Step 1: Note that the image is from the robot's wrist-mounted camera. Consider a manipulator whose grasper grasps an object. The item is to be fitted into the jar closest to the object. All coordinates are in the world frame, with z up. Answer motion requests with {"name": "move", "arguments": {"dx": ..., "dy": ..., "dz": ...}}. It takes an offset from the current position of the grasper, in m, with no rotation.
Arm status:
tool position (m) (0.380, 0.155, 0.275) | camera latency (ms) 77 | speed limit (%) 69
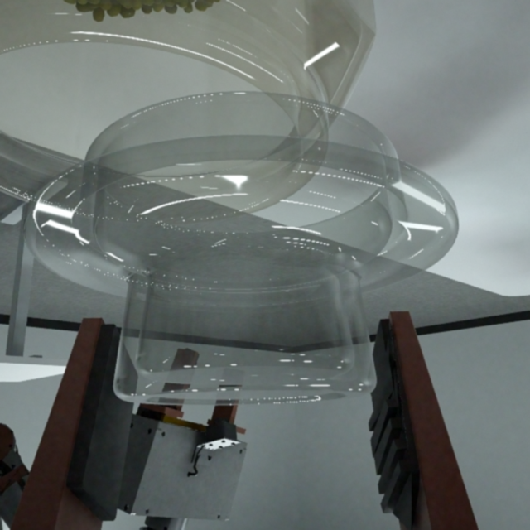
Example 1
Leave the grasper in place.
{"name": "move", "arguments": {"dx": 0.000, "dy": 0.000, "dz": 0.000}}
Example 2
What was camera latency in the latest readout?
77 ms
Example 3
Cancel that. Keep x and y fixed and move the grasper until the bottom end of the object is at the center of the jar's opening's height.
{"name": "move", "arguments": {"dx": 0.000, "dy": 0.000, "dz": -0.005}}
